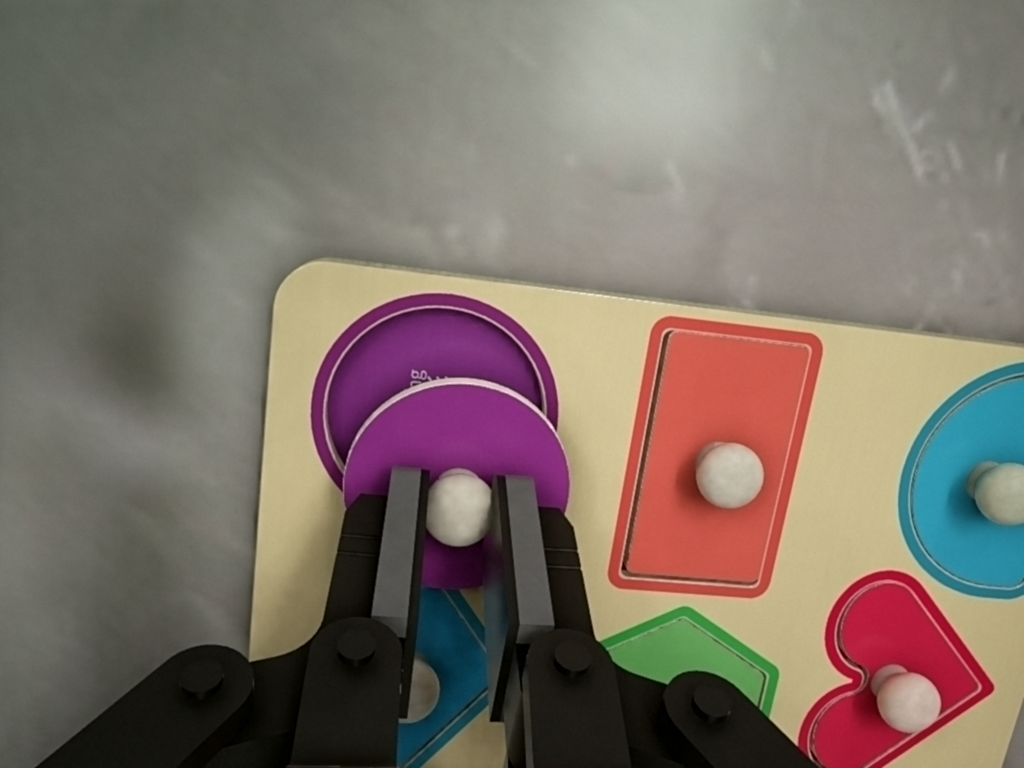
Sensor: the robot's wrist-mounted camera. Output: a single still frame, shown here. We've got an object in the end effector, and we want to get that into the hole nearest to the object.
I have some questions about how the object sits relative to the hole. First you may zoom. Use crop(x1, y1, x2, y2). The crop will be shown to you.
crop(110, 218, 660, 768)
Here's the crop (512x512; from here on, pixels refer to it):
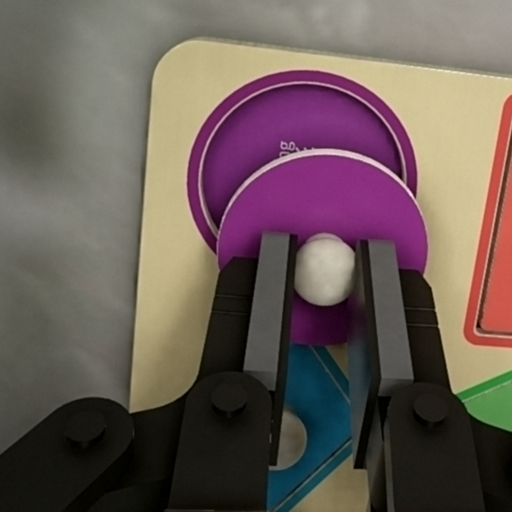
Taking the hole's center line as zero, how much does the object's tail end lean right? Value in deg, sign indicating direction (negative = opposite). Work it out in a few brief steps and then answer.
Leading end at [323, 247]
10 mm back along its center line: [325, 269]
If it were straight, that would be at [325, 266]
The difference has a component of 1.1 px left
At about 5.23 px/mm, that's 1.1 / 5.23 = 0.2 mm
Its tail end leans asin(0.2 / 10) = 1° that way, so its leading end points right
So: -1
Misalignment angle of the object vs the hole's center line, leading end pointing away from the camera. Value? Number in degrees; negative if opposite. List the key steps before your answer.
If it were straight, the object would be seen about 21° from end-on
It's seen about 25° from end-on
Its tail end leans 25 - 21 = 4° away from the camera, so its leading end points toward the camera
So: -4
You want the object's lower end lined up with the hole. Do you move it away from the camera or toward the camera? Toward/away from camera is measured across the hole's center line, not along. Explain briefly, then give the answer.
Leading end at [323, 247], hole at [303, 184]
Gap along the axis ≈ 10.1 mm
Pushed straight in, it lands at [321, 230]
Its miss has a component of 47.4 px away from the camera
Scale that way ≈ 4.42 px/mm
Offset = 47.4 / 4.42 = 10.7 mm
So: Toward
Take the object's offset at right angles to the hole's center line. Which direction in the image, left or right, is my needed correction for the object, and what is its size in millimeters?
Left, 2.6 mm
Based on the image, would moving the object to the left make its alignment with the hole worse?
No
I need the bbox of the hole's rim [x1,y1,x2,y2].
[200, 83, 403, 276]
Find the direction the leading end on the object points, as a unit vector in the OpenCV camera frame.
[-0.10, -0.31, 0.94]
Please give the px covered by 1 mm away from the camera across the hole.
4.5
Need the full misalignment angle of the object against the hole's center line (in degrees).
4
